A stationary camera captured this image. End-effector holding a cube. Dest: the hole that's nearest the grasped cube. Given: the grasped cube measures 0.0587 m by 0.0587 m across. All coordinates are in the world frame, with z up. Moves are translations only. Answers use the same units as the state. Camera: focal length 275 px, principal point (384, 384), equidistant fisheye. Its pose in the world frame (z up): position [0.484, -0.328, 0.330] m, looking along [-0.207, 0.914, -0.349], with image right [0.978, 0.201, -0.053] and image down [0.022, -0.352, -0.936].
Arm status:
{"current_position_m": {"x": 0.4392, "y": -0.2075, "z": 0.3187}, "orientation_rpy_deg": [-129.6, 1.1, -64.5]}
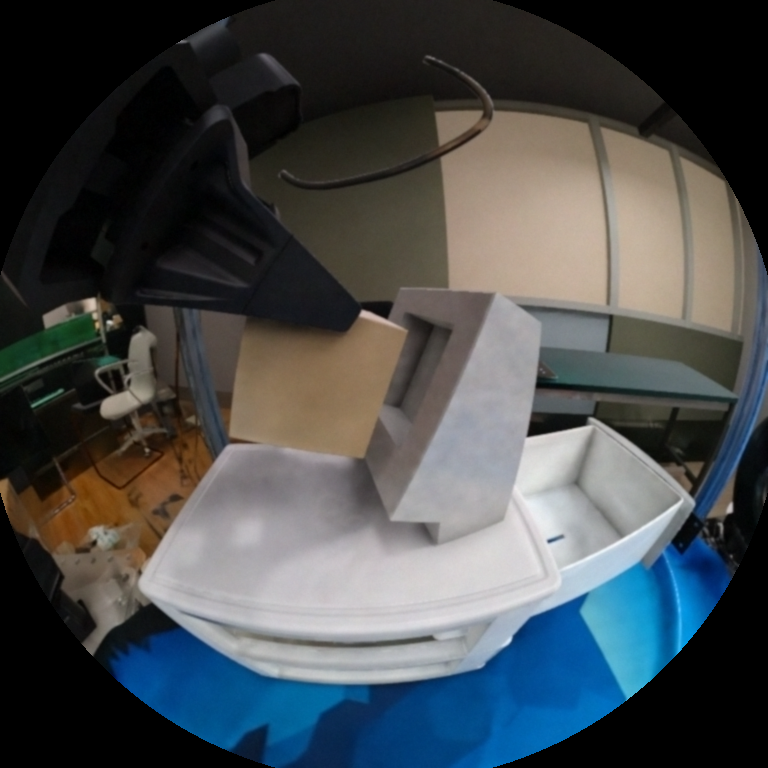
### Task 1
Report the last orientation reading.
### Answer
[-129.6, 1.1, -64.5]
